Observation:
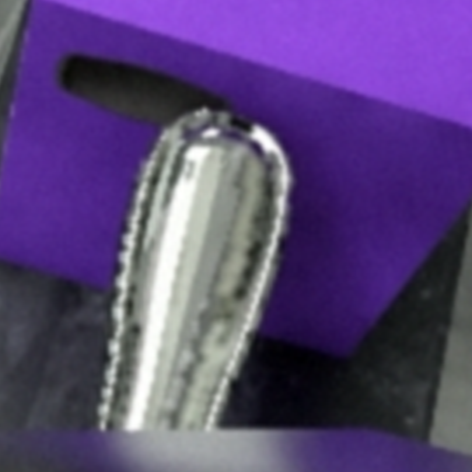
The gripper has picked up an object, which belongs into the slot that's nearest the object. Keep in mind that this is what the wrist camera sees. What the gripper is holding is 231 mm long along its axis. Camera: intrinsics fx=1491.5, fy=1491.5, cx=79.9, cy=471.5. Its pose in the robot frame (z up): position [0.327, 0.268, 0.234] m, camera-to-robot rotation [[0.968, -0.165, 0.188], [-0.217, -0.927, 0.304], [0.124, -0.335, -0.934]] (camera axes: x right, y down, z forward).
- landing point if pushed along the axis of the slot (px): (234, 108)

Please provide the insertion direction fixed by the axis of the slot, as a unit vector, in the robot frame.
[0.44, 0.90, 0.00]
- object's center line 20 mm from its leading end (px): (196, 260)
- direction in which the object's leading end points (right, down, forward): [0.25, -0.94, 0.23]

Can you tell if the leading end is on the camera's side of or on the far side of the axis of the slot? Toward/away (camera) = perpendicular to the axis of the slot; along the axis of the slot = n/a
camera's side

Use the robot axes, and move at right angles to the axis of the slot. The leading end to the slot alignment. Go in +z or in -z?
-z

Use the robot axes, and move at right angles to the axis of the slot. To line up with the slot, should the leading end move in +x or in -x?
-x

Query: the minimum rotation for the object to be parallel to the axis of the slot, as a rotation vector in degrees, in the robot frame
[-7, 3, 0]
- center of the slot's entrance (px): (143, 94)
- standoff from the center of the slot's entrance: 1.7 mm
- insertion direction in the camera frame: [0.24, -0.90, 0.36]
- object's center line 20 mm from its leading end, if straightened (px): (199, 251)

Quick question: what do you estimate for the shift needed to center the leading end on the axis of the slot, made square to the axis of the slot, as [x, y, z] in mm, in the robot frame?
[-10.6, 5.3, -2.5]
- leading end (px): (232, 119)

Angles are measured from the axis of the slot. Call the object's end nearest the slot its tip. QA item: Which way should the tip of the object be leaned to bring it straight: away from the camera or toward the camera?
The tip should be leaned 8° away from the camera.
